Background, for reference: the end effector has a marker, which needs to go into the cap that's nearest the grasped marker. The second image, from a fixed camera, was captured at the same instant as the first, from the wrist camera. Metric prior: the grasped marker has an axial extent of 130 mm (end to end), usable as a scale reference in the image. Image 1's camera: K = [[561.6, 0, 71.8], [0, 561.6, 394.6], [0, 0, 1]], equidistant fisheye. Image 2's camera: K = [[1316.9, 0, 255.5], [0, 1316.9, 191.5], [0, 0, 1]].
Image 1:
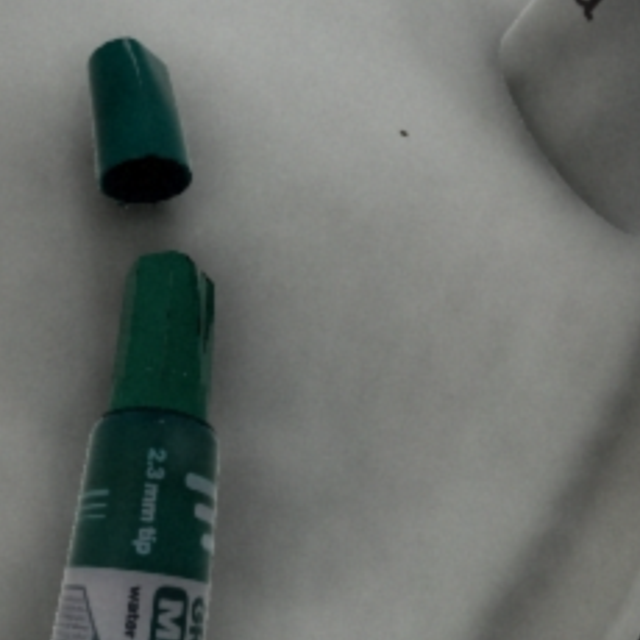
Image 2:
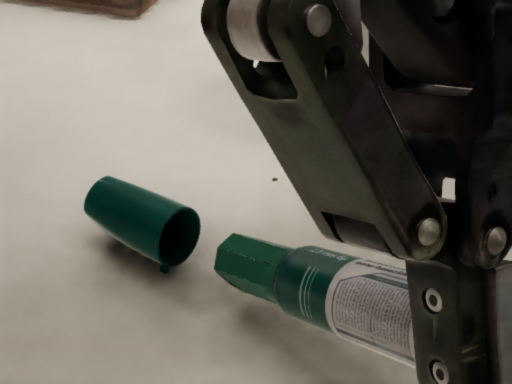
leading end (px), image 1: (171, 278)
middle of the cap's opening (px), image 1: (144, 181)
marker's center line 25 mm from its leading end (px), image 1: (158, 409)
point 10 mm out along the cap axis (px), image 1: (150, 227)
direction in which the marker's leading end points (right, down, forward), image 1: [0.16, -0.91, 0.39]
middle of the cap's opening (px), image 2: (178, 237)
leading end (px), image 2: (236, 259)
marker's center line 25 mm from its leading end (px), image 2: (292, 277)
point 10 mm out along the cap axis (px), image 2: (204, 249)
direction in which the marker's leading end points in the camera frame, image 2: [-0.59, -0.15, 0.79]
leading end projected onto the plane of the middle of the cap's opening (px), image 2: (185, 234)
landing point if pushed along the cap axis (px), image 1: (158, 181)
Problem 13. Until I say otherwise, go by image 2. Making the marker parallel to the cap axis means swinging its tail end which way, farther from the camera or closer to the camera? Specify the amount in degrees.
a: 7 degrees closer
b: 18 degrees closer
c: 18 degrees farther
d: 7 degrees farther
c
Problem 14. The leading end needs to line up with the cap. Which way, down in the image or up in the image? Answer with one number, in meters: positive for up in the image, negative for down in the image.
-0.001
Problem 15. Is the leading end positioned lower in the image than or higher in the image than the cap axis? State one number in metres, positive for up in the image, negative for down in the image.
0.001
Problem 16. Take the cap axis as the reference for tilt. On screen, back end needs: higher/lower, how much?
Lower, 4°
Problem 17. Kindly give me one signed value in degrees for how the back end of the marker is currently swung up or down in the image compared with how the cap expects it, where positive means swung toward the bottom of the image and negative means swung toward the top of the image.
-4°
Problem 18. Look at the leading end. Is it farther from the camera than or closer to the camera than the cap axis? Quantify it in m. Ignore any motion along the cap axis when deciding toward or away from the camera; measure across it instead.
0.002 m farther
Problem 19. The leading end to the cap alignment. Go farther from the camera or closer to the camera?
closer
